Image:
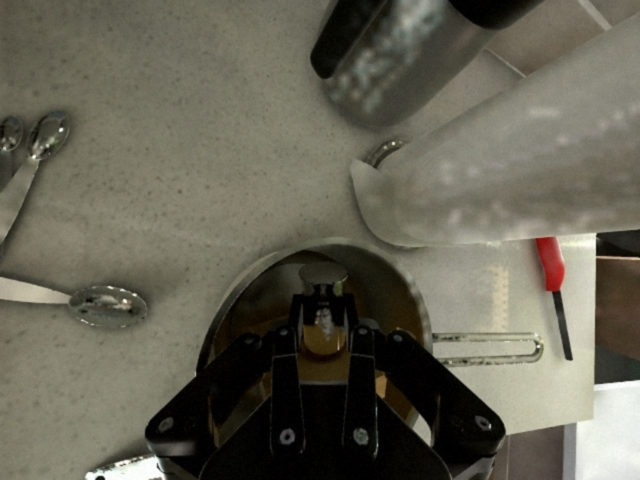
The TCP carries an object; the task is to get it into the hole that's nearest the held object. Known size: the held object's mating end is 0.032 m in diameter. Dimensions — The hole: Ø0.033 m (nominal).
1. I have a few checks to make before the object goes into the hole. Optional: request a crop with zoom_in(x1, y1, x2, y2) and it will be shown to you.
zoom_in(280, 250, 420, 390)
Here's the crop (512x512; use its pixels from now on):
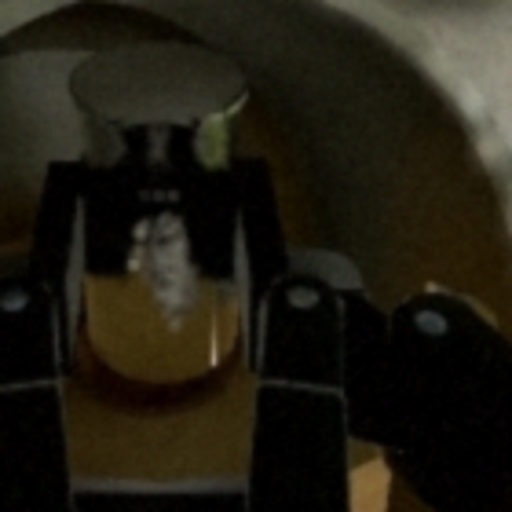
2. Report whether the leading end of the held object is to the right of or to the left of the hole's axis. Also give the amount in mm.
right, 2.1 mm
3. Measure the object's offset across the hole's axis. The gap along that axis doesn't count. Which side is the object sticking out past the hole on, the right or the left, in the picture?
right
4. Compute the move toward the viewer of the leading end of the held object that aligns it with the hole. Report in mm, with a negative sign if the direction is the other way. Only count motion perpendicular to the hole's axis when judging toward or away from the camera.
0.4
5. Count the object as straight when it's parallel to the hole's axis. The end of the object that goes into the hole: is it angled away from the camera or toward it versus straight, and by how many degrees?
Toward the camera, 4°
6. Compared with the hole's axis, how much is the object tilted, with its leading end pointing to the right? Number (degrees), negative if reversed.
0
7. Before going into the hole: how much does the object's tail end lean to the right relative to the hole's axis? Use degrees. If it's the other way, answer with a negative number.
0
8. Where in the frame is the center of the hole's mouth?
(153, 341)
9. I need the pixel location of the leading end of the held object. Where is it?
(162, 327)
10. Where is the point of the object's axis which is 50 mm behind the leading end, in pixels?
(159, 124)
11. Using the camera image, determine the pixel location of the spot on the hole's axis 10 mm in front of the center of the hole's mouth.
(151, 306)
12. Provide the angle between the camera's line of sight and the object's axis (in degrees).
48°
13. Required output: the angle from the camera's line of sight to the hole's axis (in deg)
43°
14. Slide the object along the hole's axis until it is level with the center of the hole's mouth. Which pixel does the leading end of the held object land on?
(162, 339)
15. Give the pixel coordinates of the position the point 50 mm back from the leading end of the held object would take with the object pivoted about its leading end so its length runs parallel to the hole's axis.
(157, 134)
